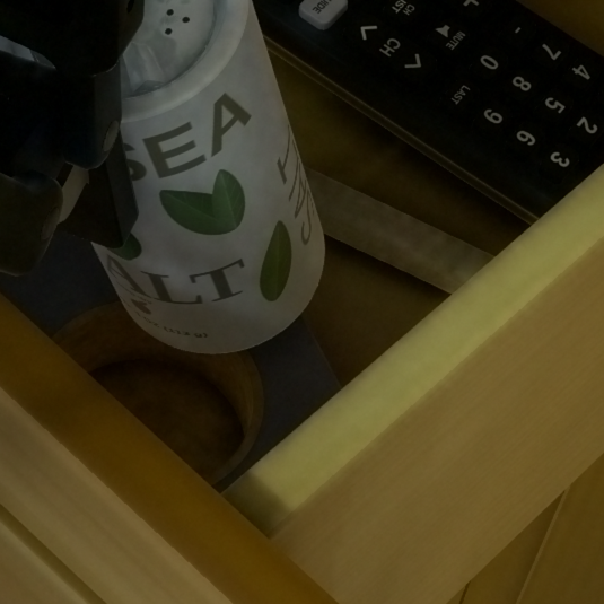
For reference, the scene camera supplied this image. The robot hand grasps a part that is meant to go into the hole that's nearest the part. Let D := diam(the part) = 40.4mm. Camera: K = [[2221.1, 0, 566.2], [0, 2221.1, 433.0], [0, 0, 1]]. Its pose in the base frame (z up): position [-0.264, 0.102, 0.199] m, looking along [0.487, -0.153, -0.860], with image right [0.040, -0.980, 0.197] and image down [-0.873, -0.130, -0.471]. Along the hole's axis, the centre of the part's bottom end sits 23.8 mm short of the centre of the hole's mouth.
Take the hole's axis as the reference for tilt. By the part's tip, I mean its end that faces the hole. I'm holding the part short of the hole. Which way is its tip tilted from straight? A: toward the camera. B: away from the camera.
B
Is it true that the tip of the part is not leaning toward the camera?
Yes
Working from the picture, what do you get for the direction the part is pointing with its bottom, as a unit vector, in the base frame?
[0.14, -0.22, -0.97]
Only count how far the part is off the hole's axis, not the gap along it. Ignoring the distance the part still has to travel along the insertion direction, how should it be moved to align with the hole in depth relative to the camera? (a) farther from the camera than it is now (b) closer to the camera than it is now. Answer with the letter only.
b
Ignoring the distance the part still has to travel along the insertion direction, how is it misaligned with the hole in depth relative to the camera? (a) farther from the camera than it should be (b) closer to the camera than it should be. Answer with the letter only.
a
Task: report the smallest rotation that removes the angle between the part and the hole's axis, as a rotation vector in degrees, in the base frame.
[13, 8, 0]
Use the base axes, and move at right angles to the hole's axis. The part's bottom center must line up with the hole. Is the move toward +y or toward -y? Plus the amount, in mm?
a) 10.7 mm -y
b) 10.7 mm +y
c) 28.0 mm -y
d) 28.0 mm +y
b
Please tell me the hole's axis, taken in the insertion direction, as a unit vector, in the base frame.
[0.00, 0.00, -1.00]
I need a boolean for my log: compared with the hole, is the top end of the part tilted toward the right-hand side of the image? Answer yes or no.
no
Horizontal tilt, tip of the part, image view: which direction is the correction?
Left
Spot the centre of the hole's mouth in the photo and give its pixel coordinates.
[147, 397]
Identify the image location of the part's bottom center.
[221, 260]
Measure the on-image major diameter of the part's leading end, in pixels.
210 px
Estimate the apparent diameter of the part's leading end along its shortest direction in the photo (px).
185 px
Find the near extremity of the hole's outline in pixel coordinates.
[137, 491]
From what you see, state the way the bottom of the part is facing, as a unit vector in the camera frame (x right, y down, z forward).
[0.03, 0.36, 0.93]
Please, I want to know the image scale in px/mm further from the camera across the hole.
4.5
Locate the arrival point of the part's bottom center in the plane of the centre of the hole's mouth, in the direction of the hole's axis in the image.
[213, 324]
